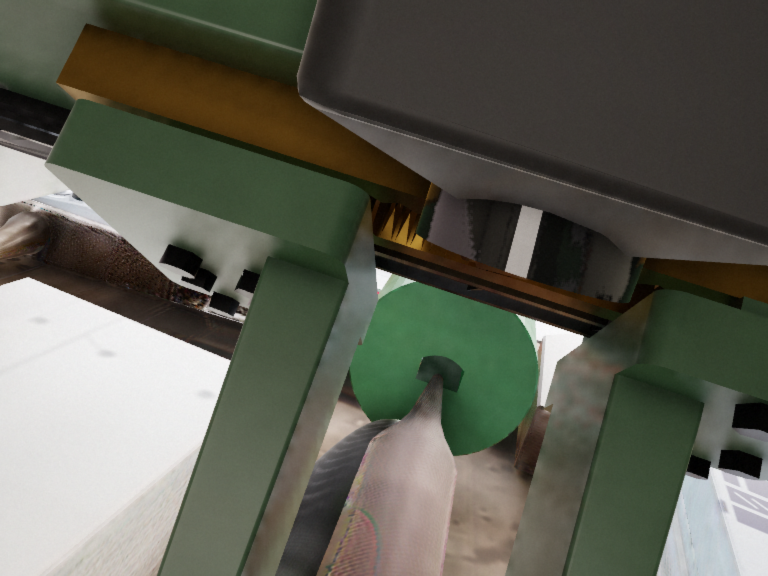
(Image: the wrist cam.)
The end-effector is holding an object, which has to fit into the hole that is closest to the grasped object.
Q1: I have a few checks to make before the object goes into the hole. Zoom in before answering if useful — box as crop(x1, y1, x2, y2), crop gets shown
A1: crop(390, 330, 490, 430)
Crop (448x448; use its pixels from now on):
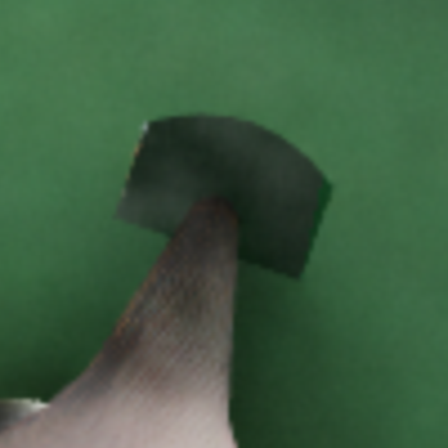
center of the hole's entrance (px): (228, 185)
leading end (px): (216, 210)
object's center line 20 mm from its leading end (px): (179, 331)
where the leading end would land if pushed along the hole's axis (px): (218, 205)

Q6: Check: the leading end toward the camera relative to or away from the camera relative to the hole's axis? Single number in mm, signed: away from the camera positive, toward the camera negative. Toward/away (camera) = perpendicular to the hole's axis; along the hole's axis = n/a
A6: 1.6

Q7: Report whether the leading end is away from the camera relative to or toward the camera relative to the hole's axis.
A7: away

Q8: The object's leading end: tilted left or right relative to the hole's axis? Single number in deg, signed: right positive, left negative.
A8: 0.5
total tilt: 0.5°
